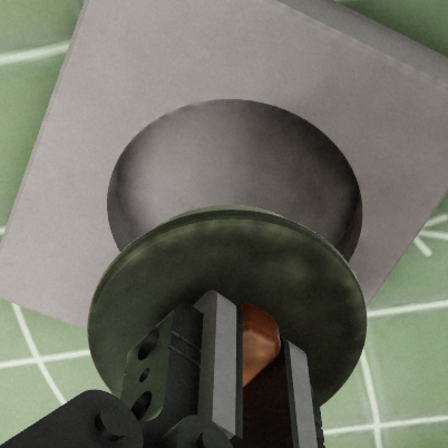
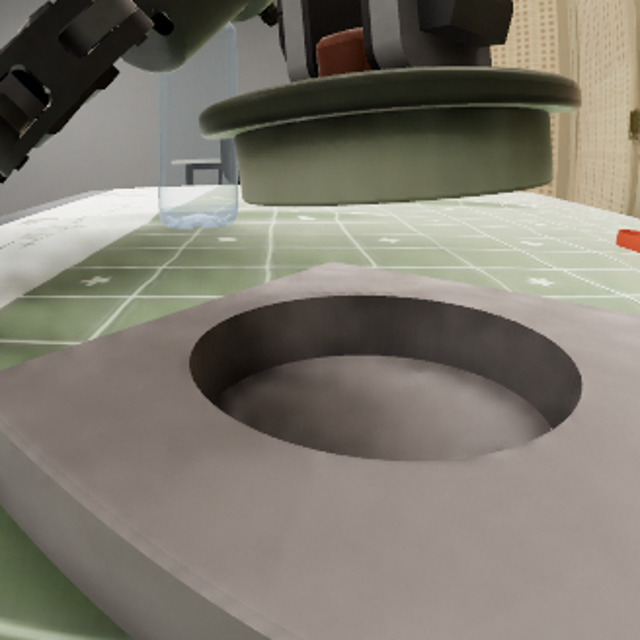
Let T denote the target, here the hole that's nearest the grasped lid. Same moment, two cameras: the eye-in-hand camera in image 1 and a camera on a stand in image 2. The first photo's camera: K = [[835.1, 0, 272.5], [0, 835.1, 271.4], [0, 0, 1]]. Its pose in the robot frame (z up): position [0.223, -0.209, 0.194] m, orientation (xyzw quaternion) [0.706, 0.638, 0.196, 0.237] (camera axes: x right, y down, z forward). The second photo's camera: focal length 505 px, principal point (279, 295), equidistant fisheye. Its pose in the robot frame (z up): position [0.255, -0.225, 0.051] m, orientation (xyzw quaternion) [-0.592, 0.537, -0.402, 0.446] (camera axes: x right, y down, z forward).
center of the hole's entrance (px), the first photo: (234, 217)
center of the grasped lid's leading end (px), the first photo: (226, 299)
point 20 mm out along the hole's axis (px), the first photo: (229, 264)
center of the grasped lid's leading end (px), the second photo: (397, 184)
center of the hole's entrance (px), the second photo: (387, 349)
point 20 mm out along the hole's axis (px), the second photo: (395, 225)
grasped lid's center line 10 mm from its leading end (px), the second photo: (391, 121)
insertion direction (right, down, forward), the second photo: [0.00, 0.96, 0.28]
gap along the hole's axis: 2.59 cm
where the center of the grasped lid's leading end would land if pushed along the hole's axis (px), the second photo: (389, 337)
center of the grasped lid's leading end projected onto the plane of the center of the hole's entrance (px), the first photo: (234, 235)

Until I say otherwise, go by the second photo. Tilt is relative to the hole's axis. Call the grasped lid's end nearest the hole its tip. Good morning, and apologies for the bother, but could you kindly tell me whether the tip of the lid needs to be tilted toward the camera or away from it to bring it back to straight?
Toward

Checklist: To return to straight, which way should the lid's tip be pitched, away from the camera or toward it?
The tip should be pitched 2° toward the camera.

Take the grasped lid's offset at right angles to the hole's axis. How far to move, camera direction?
5.3 mm toward the camera.

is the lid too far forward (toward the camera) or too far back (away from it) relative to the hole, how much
too far back, 5.3 mm
